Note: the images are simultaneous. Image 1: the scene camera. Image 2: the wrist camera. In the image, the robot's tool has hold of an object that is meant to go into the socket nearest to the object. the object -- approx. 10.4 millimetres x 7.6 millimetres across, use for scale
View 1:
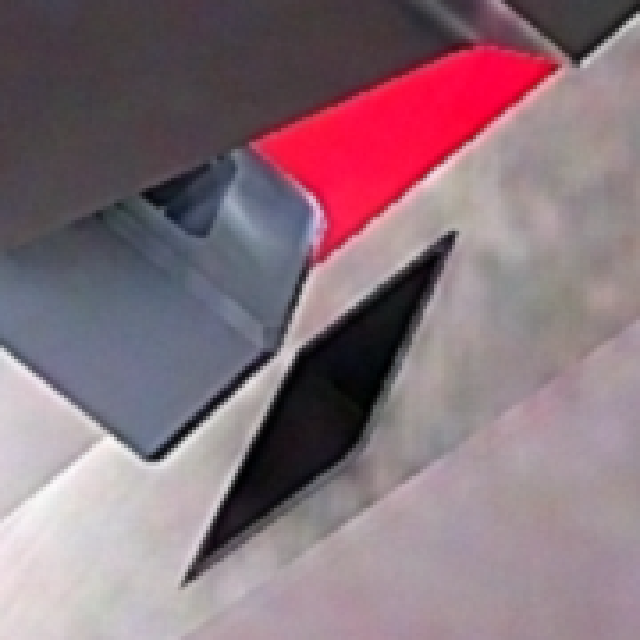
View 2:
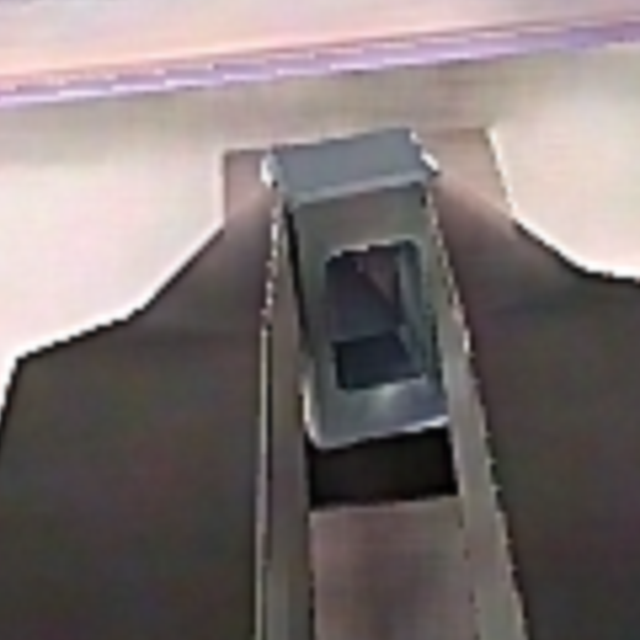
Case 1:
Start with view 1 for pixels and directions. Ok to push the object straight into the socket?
No. Turn the object 9° clockwise, as seen from its rear end. Then slide it straight in.
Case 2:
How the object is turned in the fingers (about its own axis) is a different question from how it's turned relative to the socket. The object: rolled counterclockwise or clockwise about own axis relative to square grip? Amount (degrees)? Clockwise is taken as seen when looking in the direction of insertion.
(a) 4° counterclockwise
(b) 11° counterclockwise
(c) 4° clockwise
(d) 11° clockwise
b
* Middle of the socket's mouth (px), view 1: [325, 399]
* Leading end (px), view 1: [250, 335]
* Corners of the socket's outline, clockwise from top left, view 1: [300, 356], [445, 243], [355, 450], [198, 564]
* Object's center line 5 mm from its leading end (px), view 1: [151, 254]
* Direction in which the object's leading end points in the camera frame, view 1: [0.74, 0.64, 0.19]
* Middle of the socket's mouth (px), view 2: [377, 457]
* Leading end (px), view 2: [376, 411]
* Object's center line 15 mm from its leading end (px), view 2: [356, 223]
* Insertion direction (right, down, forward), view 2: [0.07, 0.85, 0.52]
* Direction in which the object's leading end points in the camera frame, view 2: [0.09, 0.86, 0.51]
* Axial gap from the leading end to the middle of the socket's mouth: 4 mm
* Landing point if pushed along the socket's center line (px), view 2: [379, 455]
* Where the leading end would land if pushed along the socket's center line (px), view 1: [324, 398]
